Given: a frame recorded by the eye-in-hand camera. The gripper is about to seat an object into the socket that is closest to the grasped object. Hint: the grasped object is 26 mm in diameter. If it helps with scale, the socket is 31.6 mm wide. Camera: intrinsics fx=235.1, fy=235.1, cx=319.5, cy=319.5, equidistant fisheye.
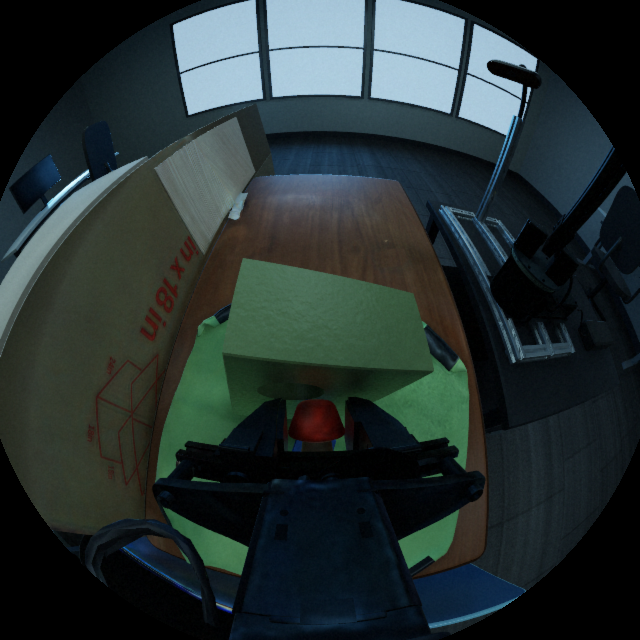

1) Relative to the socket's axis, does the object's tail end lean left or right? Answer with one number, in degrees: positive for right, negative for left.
0.6
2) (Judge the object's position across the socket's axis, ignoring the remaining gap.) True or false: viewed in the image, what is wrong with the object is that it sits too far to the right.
True
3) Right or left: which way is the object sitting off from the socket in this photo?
right
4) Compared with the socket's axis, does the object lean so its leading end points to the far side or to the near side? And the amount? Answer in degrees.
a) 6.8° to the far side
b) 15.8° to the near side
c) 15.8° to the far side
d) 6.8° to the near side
b
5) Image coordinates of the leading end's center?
(315, 399)
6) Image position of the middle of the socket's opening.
(290, 392)
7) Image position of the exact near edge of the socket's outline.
(288, 382)
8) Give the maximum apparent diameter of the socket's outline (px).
68 px
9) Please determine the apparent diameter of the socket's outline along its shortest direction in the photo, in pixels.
17 px
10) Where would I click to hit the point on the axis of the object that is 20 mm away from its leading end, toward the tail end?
(316, 441)
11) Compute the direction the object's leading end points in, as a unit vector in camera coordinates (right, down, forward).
[-0.02, -0.96, 0.28]
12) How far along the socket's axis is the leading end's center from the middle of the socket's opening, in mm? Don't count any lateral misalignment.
3.3 mm
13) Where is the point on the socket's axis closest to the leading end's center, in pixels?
(290, 399)
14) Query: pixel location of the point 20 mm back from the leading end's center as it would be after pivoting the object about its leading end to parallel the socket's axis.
(317, 442)
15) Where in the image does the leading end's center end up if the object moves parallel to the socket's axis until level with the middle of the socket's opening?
(315, 392)
